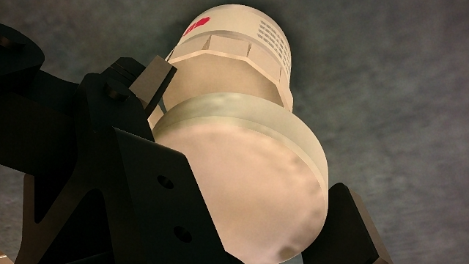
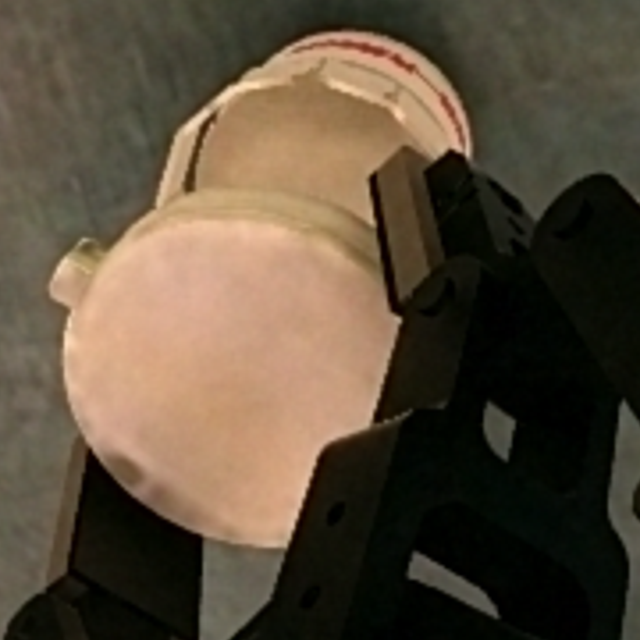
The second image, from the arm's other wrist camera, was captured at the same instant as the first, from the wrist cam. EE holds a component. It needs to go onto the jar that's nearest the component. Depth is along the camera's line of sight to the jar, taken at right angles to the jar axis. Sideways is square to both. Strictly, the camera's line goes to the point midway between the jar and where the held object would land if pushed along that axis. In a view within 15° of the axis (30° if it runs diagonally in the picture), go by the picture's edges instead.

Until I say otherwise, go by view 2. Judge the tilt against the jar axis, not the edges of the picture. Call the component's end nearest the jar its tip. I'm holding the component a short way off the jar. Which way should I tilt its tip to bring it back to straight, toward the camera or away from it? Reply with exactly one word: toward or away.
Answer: toward
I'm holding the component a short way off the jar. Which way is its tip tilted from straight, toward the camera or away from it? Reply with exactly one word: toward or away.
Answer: away
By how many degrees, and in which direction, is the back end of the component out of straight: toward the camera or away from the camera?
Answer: 2°, toward the camera
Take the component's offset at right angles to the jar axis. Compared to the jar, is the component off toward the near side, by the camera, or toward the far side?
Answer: Toward the far side, 9.4 mm.
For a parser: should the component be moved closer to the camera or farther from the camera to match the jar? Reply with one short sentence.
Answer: It should be moved closer to the camera.
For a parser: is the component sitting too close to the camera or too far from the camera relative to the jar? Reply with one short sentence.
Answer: It is too far from the camera.
